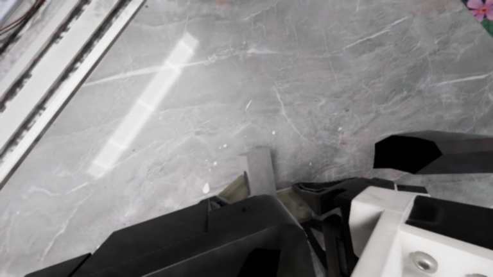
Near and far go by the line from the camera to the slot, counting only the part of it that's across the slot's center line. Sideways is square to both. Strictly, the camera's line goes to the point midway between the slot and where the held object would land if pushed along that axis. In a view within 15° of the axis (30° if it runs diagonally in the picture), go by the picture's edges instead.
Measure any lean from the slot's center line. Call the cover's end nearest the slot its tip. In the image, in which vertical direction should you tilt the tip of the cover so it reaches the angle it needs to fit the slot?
Down
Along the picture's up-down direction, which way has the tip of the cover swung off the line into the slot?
Upward
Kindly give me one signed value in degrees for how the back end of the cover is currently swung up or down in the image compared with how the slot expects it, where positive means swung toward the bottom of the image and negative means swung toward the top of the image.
+14°
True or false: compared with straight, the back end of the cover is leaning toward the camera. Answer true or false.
true
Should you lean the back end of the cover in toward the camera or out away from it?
away
